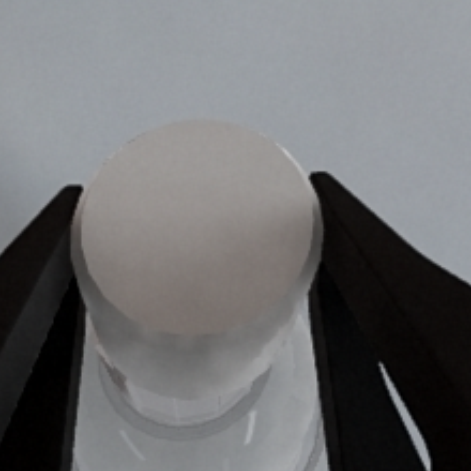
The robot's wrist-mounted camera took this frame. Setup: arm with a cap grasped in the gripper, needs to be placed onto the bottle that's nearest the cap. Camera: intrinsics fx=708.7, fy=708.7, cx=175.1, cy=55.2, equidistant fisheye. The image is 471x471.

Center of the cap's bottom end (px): (195, 295)
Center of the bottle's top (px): (179, 309)
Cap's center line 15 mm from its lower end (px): (196, 261)
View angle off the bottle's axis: 19°

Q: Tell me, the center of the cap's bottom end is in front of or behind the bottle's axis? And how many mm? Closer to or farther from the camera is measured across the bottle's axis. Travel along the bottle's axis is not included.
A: 2 mm behind

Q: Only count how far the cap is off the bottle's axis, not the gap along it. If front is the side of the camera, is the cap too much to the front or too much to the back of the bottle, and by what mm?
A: Too much to the back, 2 mm.

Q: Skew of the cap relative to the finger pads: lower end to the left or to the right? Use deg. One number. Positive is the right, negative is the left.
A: 0
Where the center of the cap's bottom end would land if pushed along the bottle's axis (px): (196, 299)
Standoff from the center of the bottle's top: 2 mm
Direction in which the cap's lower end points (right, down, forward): [0.02, 0.64, 0.77]
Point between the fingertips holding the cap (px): (196, 209)

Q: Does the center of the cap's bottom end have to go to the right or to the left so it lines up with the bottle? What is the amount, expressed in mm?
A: 3 mm left

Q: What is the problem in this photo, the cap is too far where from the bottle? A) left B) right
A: B
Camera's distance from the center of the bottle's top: 12.6 cm
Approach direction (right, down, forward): [0.04, 0.64, 0.77]
